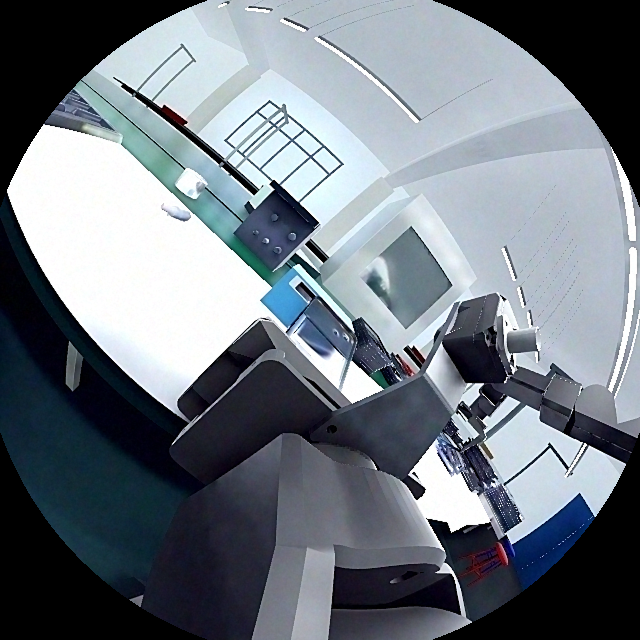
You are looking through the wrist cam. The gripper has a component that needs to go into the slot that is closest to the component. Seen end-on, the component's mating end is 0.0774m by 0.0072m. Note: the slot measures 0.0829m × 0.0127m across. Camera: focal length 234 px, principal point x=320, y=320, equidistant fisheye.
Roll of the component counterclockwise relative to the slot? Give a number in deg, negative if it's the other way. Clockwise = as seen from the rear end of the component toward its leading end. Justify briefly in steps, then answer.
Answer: Across its leading end, its midline runs from x=318, y=297 to x=354, y=337
Matched to the slot, that would run from x=318, y=297 to x=354, y=337
So it's rolled about 0°
Final answer: 0

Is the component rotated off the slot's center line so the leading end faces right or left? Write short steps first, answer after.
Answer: Leading end at x=336, y=317
50 mm back along its center line: x=326, y=338
If it were straight, that would be at x=338, y=331
The difference has a component of 11.9 px left
At about 0.95 px/mm, that's 11.9 / 0.95 = 12.5 mm
Its rear end leans asin(12.5 / 50) = 14° that way, so its leading end points right
Final answer: right

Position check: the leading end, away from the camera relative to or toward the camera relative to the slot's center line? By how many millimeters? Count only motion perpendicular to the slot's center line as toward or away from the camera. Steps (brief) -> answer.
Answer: Leading end at x=336, y=317, slot at x=320, y=308
Gap along the axis ≈ 11.0 mm
Pushed straight in, it lands at x=336, y=315
Its miss has a component of 6.9 px away from the camera
Scale that way ≈ 0.75 px/mm
Offset = 6.9 / 0.75 = 9.2 mm
Final answer: 9.2 mm away

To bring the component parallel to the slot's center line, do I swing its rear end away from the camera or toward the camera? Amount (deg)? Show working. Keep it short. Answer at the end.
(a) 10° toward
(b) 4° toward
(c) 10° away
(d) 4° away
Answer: Leading end at x=336, y=317
50 mm back along its center line: x=326, y=338
If it were straight, that would be at x=338, y=331
The difference has a component of 7.6 px away from the camera
At about 0.88 px/mm, that's 7.6 / 0.88 = 8.6 mm
Its rear end leans asin(8.6 / 50) = 10° that way, so its leading end points toward the camera
Final answer: a

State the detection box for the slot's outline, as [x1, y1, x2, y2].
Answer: [294, 281, 345, 333]

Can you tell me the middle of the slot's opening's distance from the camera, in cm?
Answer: 30.0 cm
